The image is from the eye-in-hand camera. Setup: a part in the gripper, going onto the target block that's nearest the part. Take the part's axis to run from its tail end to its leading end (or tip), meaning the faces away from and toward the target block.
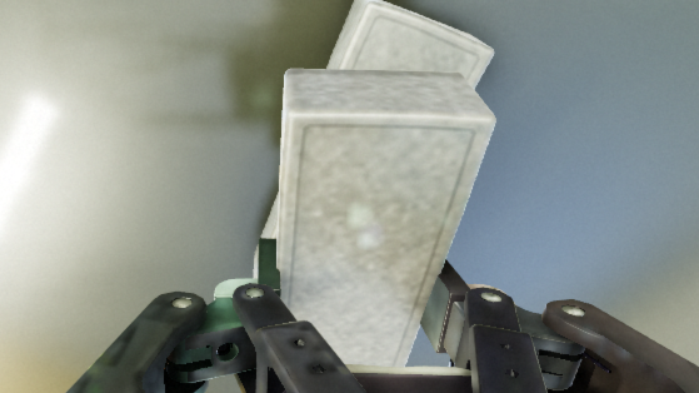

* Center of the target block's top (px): (354, 188)
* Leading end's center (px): (342, 243)
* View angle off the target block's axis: 27°
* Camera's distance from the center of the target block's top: 19.9 cm
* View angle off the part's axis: 40°
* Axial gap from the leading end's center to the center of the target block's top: 29.7 mm
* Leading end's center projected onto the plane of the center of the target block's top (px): (335, 204)
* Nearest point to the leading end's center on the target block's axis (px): (364, 225)
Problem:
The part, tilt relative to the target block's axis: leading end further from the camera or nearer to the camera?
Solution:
Nearer
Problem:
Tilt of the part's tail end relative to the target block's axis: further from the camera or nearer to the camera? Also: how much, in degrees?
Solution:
Further, 7°
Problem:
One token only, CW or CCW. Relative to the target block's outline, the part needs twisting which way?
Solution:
CW
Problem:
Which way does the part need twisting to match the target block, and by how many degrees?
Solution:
Clockwise, 17°
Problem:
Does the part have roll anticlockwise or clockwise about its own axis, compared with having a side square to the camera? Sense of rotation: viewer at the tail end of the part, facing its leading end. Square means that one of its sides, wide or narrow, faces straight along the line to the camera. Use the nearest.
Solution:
Clockwise
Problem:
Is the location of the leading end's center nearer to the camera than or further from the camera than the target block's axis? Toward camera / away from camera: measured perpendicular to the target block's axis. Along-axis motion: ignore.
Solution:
Further
